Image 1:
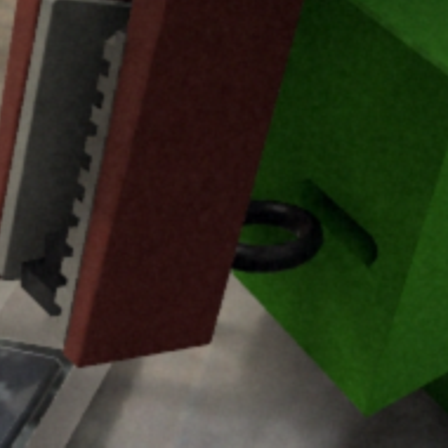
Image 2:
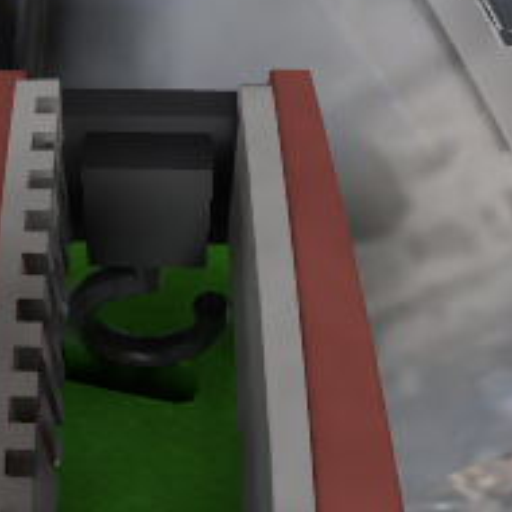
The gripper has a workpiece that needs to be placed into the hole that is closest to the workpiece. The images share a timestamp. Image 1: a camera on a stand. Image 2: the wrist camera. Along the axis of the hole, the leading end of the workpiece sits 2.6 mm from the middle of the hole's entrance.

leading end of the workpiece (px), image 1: (312, 219)
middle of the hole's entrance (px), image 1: (337, 221)
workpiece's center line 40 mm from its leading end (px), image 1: (73, 289)
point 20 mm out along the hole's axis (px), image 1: (233, 258)
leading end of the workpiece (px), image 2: (146, 361)
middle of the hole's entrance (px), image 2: (122, 373)
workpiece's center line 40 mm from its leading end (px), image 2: (148, 134)
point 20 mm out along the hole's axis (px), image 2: (116, 277)
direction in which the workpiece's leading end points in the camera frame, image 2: [0.03, 0.77, 0.64]
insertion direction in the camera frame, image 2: [0.05, 0.79, 0.61]
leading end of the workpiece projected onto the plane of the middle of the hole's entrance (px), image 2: (146, 372)
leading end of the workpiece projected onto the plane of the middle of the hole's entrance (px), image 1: (325, 215)

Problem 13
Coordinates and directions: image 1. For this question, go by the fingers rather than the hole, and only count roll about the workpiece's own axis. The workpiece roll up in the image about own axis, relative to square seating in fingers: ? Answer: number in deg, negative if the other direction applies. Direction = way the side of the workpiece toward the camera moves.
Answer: -2

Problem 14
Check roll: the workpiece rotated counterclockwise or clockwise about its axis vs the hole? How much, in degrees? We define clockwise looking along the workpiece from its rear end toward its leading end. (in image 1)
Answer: counterclockwise, 13 degrees

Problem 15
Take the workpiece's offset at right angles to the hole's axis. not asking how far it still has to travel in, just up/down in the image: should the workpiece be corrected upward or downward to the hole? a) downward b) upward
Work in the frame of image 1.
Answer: a

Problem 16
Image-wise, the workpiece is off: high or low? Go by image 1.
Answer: High

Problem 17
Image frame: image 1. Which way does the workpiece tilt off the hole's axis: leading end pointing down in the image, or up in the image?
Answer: down

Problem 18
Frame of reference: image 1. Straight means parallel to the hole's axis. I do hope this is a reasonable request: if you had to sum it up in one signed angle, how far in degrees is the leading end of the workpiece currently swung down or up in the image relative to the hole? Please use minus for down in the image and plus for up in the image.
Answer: -2°

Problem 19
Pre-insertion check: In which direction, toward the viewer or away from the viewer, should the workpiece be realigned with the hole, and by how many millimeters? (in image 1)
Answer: Toward the viewer, 2.7 mm

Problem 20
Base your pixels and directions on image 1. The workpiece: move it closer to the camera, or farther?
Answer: Closer
